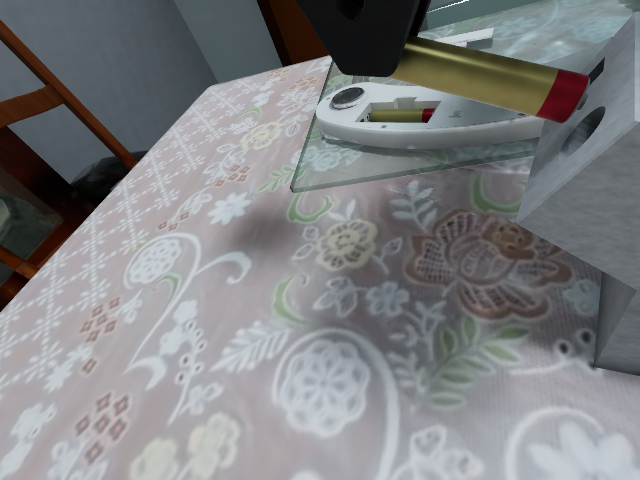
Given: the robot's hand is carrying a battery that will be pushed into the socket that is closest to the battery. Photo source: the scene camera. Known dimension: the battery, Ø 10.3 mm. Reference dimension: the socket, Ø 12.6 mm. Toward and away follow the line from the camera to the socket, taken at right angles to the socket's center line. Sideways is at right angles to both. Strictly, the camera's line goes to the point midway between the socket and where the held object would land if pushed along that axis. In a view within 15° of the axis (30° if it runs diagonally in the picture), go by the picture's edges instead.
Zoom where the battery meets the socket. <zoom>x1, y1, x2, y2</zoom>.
<zoom>350, 0, 640, 290</zoom>
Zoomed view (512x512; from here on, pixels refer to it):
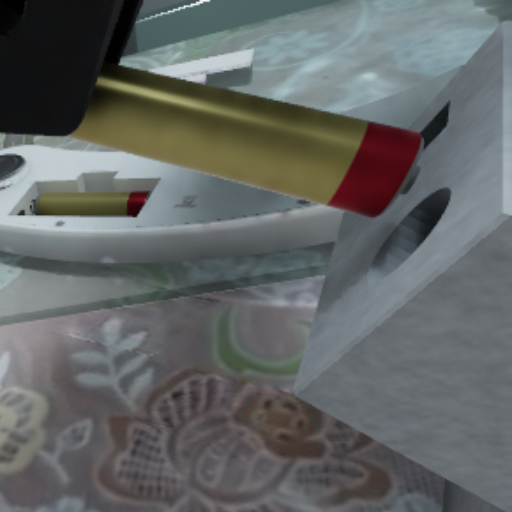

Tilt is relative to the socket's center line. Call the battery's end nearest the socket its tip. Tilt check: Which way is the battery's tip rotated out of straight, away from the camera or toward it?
The tip is rotated 3° toward the camera.

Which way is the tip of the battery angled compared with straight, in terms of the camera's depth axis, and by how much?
Toward the camera, 3°

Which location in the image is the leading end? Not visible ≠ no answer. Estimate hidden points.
(412,180)

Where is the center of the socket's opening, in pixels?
(406,236)

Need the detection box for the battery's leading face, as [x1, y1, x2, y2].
[389, 140, 436, 218]

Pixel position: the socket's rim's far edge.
(394,228)

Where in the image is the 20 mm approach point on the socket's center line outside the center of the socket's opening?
(259,163)

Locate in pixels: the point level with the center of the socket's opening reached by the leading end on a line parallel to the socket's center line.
(435,192)

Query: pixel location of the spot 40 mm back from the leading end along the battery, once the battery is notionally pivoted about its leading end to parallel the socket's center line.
(126,41)
